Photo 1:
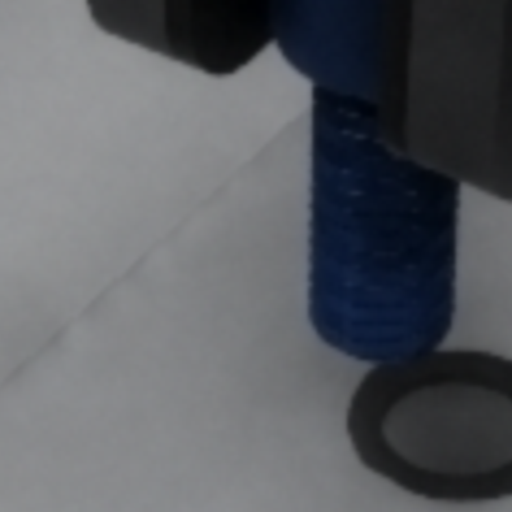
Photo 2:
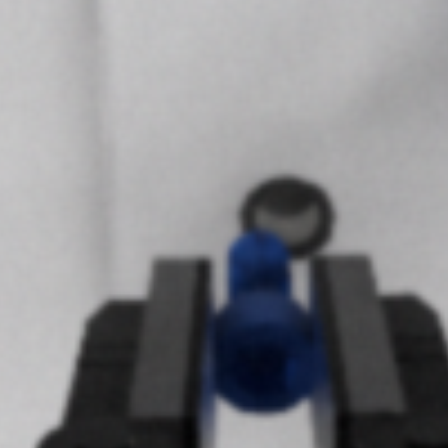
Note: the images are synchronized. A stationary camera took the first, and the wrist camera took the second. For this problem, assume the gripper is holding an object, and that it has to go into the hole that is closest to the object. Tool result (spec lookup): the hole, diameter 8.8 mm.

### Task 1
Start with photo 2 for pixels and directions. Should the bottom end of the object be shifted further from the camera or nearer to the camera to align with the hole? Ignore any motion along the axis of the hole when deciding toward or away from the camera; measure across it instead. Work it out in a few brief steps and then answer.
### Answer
Photo 2: leading end at (258, 257), hole at (287, 219)
Photo 1: leading end at (381, 319), hole at (457, 422)
Let g be the gap along the axis, d the offset away from photo 2's camera, and s the offset to the right in photo 2
s ≈ -4.0 mm
In photo 2 it looks 4.9 mm out along the axis: 0.42 g + 0.91 d + 0.02 s = 4.9
In photo 1 it looks 5.6 mm out along the axis: 0.74 g - 0.59 d - 0.33 s = 5.6
Solving: g = 7.4 mm, d = 2.0 mm
Answer: nearer

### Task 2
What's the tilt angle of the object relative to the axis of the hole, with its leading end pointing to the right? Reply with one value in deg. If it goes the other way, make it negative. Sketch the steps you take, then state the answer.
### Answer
Leading end at (258, 257)
20 mm back along its center line: (260, 333)
If it were straight, that would be at (258, 332)
The difference has a component of 1.6 px to the right
At about 8.46 px/mm, that's 1.6 / 8.46 = 0.2 mm
Its rear end leans asin(0.2 / 20) = 1° that way, so its leading end points to the left
Answer: -1

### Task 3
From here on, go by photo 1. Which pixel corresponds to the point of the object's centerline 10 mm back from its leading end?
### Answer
(384, 182)

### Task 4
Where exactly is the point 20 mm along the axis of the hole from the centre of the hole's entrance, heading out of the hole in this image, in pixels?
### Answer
(468, 149)

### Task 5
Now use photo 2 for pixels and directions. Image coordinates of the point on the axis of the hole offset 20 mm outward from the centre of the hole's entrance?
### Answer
(291, 287)

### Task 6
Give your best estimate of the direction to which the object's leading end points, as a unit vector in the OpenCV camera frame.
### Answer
[0.00, -0.24, 0.97]

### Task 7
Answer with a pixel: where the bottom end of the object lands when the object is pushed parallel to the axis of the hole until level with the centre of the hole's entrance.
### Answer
(258, 233)

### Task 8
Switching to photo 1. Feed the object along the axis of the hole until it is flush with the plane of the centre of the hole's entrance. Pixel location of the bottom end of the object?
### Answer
(379, 417)

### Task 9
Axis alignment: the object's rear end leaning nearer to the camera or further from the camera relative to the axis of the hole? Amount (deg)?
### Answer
1° nearer
